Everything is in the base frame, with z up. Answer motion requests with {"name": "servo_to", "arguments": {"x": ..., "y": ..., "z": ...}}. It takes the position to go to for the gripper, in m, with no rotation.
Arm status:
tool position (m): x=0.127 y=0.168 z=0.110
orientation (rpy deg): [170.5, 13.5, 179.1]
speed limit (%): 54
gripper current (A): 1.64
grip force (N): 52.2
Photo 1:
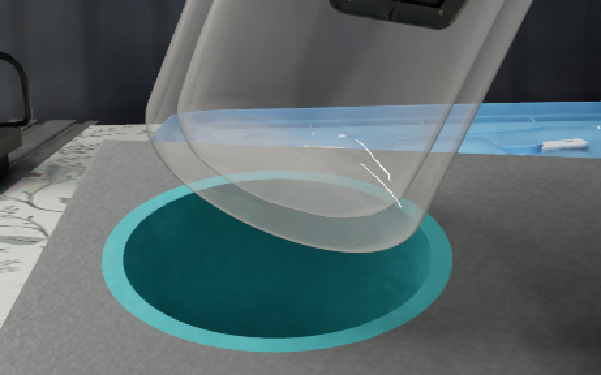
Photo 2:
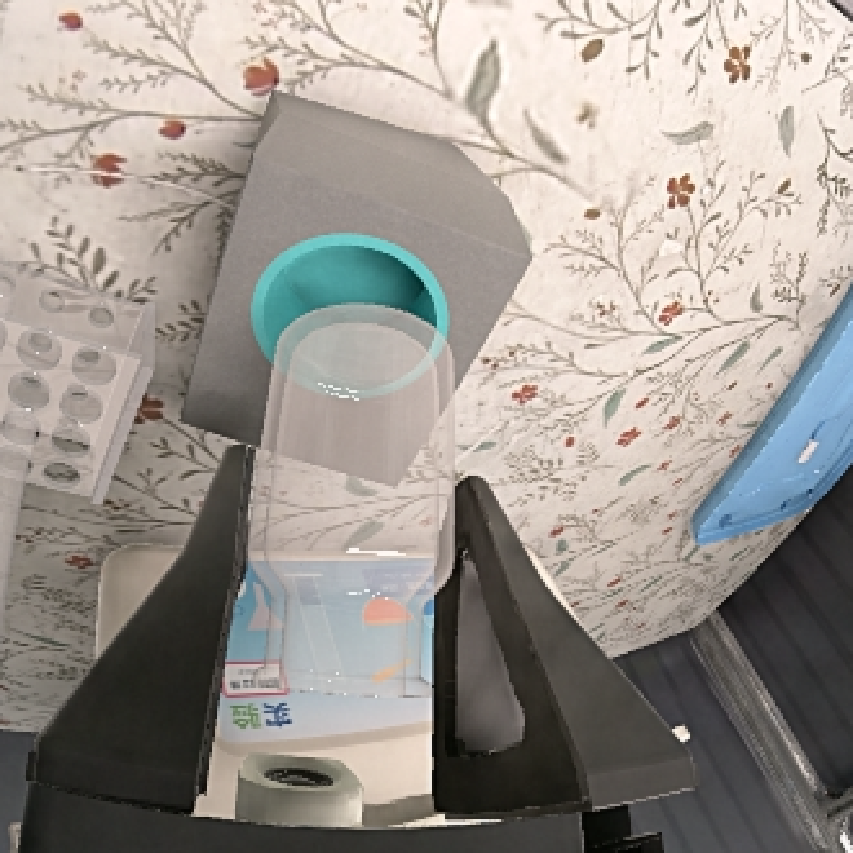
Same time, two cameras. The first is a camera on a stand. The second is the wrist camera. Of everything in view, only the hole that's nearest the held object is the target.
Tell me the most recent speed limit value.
54%
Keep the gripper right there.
{"name": "servo_to", "arguments": {"x": 0.127, "y": 0.168, "z": 0.110}}
